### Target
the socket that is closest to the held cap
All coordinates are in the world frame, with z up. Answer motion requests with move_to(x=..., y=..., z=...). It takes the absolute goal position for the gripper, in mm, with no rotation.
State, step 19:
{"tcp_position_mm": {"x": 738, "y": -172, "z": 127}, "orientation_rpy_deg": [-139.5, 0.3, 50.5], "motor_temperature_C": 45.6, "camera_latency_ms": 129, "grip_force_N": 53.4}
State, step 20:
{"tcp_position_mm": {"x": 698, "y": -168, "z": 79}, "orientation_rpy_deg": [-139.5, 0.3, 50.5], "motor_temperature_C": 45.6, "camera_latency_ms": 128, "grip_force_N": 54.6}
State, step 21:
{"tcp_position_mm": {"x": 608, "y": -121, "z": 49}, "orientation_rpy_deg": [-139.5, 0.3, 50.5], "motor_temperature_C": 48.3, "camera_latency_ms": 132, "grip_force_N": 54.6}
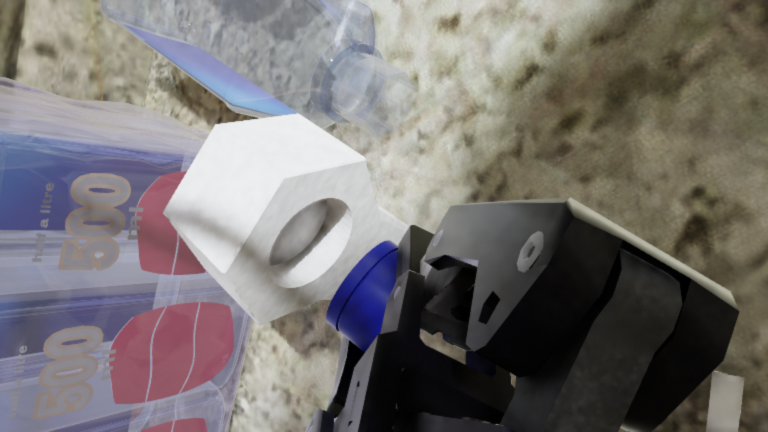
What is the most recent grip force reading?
54.6 N
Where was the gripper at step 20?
{"x": 698, "y": -168, "z": 79}
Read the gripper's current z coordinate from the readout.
49 mm
